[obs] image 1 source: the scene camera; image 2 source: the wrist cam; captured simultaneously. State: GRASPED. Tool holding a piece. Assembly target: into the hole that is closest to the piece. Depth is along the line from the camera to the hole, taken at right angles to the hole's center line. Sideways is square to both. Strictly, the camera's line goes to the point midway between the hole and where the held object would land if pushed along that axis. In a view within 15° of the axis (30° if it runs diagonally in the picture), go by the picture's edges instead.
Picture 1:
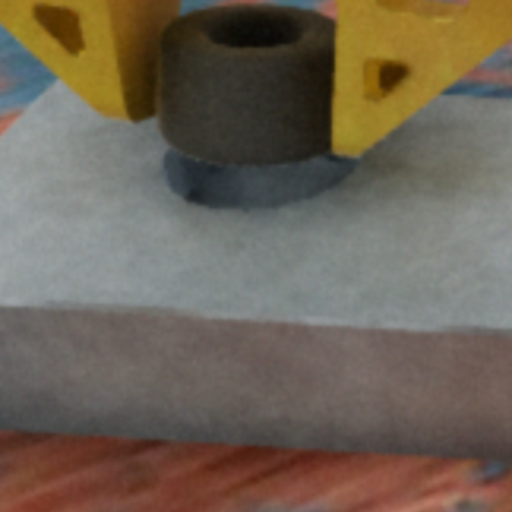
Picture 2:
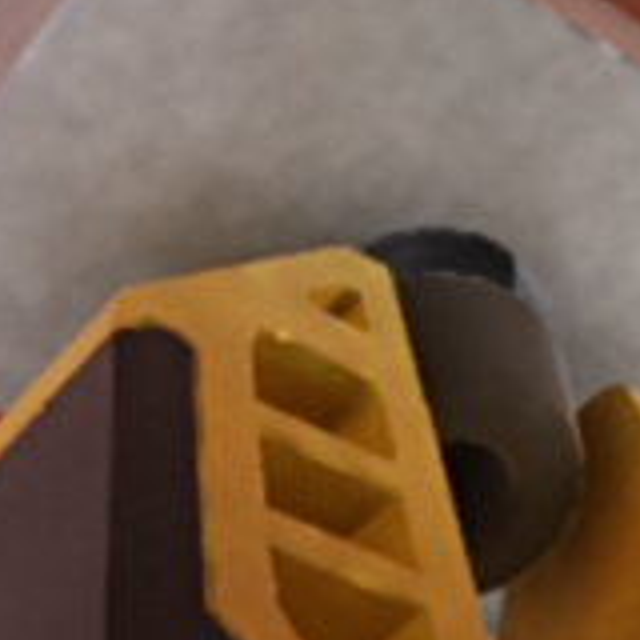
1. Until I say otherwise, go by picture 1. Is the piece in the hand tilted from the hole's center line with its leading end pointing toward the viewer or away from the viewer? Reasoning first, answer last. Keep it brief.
Leading end at (262, 129)
10 mm back along its center line: (256, 58)
If it were straight, that would be at (248, 62)
The difference has a component of 3.6 px away from the viewer
At about 3.55 px/mm, that's 3.6 / 3.55 = 1.0 mm
Its back end leans asin(1.0 / 10) = 6° that way, so its leading end points toward the viewer
So: Toward
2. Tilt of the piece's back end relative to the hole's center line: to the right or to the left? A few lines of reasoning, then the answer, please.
Leading end at (262, 129)
10 mm back along its center line: (256, 58)
If it were straight, that would be at (248, 62)
The difference has a component of 8.5 px to the right
At about 8.18 px/mm, that's 8.5 / 8.18 = 1.0 mm
Its back end leans asin(1.0 / 10) = 6° that way, so its leading end points to the left
So: Right
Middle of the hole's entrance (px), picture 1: (264, 154)
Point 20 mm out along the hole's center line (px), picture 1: (237, 19)
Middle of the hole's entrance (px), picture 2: (408, 359)
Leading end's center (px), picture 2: (417, 386)
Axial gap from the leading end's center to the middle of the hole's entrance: 3.8 mm
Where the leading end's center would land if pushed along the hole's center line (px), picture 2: (405, 360)
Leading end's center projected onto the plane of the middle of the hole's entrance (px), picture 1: (267, 153)
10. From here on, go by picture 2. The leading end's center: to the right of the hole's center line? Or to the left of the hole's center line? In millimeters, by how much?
Left, 0.3 mm
